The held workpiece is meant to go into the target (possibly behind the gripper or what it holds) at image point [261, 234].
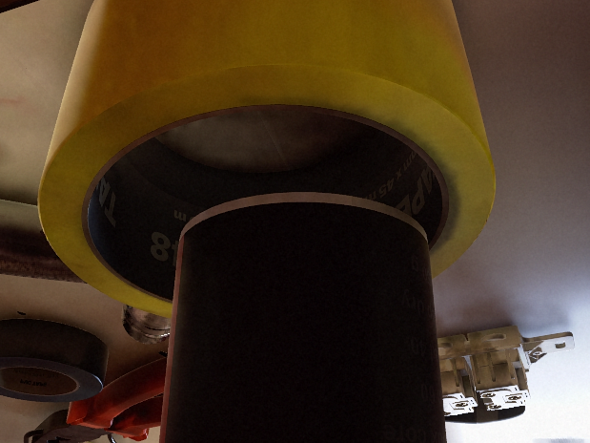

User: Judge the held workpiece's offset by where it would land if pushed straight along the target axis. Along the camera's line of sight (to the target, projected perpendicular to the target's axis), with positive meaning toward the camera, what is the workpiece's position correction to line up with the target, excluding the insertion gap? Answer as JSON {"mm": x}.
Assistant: {"mm": -5.8}

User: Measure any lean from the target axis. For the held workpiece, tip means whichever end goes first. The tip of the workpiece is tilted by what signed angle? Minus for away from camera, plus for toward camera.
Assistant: +9.2°

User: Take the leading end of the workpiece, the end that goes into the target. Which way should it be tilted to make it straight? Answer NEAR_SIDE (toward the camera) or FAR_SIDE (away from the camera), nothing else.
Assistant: FAR_SIDE

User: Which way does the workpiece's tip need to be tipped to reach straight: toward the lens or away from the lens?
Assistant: Away from the lens, by 9.2°.

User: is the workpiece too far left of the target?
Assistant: no

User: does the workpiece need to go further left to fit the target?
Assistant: yes

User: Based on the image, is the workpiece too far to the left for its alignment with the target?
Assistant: No
